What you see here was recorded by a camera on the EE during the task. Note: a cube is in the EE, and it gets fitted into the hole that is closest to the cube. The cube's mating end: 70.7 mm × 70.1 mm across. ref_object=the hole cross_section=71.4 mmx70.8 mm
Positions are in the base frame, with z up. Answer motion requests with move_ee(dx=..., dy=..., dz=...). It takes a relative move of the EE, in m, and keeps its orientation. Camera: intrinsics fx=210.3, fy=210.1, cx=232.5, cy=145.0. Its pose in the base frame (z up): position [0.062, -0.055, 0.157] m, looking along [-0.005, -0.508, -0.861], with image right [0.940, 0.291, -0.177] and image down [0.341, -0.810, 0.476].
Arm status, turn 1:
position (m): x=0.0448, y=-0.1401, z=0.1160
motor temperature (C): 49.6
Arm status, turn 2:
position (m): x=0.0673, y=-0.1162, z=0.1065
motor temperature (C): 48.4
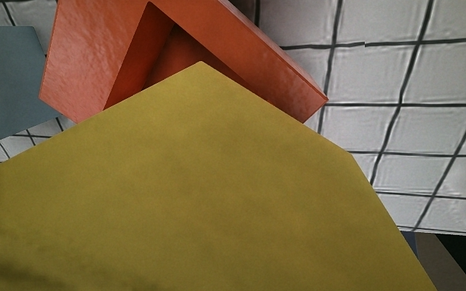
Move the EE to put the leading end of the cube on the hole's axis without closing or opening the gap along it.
move_ee(dx=-0.0366, dy=0.0078, dz=0.0000)

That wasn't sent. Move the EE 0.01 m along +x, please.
move_ee(dx=0.0100, dy=0.0000, dz=0.0000)
